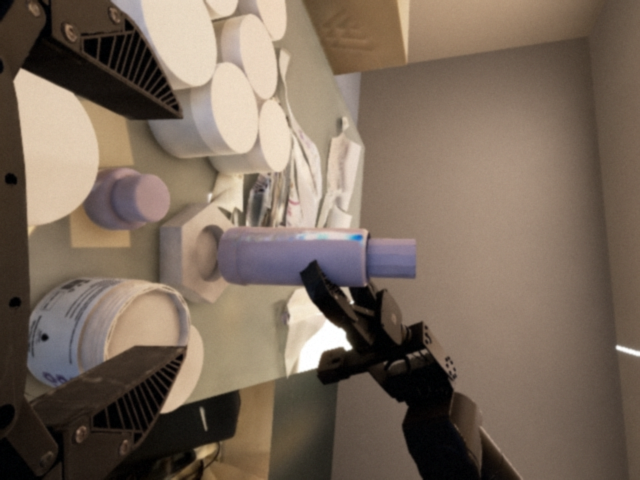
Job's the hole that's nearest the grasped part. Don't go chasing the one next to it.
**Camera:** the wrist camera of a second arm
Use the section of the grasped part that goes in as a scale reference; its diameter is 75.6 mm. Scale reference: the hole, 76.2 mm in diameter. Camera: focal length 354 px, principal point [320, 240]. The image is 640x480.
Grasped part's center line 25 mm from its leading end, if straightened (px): [247, 255]
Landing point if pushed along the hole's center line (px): [211, 254]
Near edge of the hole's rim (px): [193, 252]
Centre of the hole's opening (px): [212, 253]
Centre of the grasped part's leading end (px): [230, 255]
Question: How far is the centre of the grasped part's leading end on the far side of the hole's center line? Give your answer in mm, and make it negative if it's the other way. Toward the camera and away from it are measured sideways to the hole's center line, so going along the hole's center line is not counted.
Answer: -3
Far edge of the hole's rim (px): [229, 253]
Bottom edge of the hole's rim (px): [211, 282]
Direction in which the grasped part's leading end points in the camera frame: [-0.97, 0.00, 0.25]
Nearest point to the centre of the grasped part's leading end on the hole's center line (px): [231, 253]
